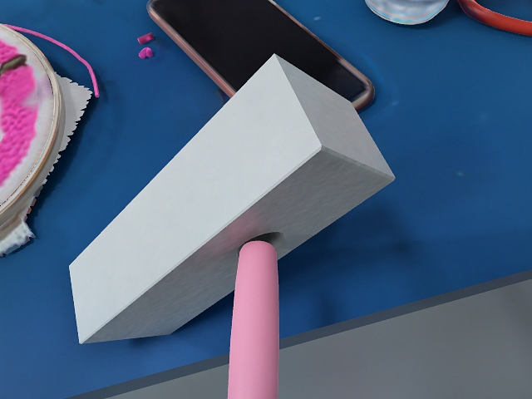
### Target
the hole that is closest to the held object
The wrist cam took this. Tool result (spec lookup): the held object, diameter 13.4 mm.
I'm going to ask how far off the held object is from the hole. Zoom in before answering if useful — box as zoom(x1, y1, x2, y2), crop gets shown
zoom(190, 169, 420, 399)
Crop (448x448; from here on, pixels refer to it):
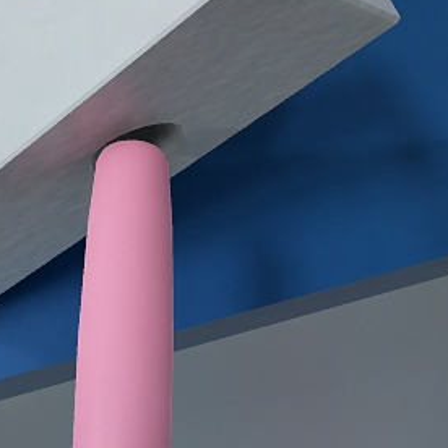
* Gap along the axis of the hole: 4.0 mm
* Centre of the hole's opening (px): (138, 149)
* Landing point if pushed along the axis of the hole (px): (124, 135)
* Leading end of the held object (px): (132, 157)
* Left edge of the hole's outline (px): (90, 167)

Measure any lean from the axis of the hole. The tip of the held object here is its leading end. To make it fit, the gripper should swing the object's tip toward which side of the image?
Left

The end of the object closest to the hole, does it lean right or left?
It leans right.
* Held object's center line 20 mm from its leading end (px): (128, 272)

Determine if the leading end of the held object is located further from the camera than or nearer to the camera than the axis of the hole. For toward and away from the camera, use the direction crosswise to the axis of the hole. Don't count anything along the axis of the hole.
Nearer

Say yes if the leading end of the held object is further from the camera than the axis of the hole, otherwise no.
No

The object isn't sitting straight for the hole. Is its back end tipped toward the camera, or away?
Toward

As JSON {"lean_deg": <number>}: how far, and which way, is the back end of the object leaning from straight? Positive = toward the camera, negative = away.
{"lean_deg": 12}
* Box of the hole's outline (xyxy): [89, 122, 186, 174]
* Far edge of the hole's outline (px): (144, 166)
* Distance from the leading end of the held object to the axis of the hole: 8.1 mm
